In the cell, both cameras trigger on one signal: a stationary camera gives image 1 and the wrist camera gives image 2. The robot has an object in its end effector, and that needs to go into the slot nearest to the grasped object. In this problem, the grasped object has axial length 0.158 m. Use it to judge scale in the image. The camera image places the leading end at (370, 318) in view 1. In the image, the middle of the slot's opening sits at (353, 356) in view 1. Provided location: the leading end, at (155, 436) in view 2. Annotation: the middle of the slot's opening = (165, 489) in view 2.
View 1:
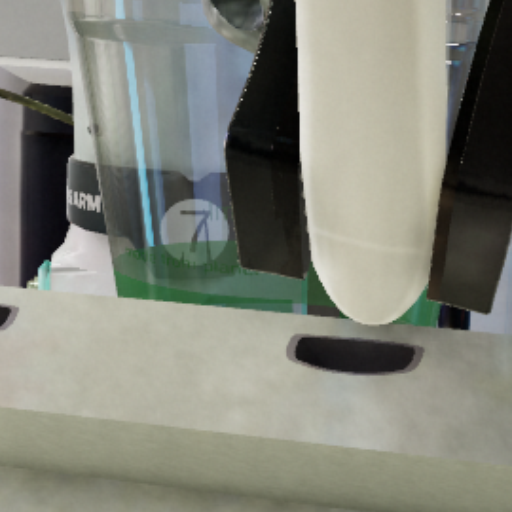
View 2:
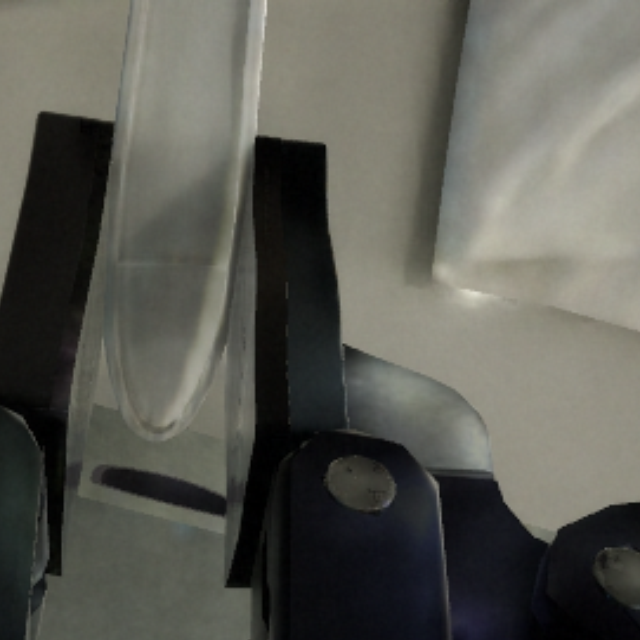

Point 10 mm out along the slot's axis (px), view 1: (330, 322)
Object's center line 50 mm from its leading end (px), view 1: (371, 63)
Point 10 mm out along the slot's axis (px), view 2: (196, 422)
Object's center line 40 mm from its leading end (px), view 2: (191, 95)
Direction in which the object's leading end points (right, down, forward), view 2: [-0.10, 0.75, 0.65]
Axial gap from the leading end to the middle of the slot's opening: 8 mm
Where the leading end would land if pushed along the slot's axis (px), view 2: (131, 490)
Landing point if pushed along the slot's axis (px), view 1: (387, 346)

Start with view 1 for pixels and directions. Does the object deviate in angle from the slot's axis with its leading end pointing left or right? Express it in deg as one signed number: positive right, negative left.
-14

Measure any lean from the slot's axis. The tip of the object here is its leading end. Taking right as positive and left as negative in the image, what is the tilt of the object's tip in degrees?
-14°

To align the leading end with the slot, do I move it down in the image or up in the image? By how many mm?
Down, 1 mm
